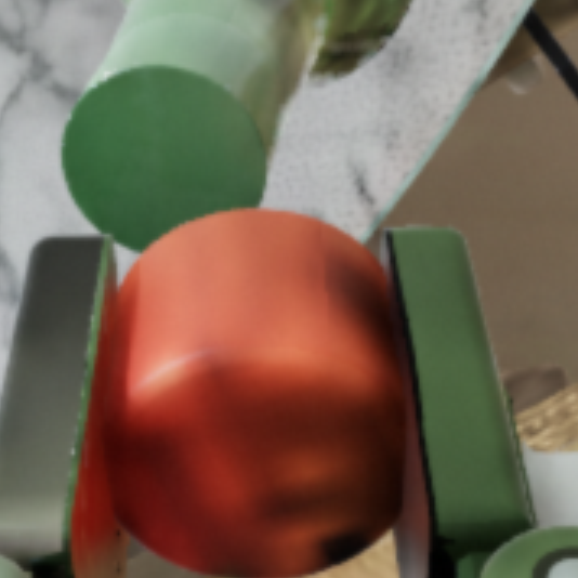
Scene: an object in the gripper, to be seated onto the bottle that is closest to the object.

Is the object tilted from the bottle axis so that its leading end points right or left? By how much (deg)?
10° left
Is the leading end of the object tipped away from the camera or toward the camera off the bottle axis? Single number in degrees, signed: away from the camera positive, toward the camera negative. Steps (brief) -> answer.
Leading end at [257, 329]
10 mm back along its center line: [260, 406]
If it were straight, that would be at [243, 389]
The difference has a component of 12.0 px away from the camera
At about 10.7 px/mm, that's 12.0 / 10.7 = 1.1 mm
Its rear end leans asin(1.1 / 10) = 6° that way, so its leading end points toward the camera
So: -6
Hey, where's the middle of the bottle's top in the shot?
[163, 165]
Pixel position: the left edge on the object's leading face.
[114, 296]
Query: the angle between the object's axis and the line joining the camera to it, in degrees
38
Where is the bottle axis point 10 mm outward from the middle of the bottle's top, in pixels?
[145, 205]
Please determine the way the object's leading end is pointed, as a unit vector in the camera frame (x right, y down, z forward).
[-0.05, -0.62, 0.78]
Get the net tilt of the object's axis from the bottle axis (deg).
12
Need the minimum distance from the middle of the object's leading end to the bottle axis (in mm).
13.2
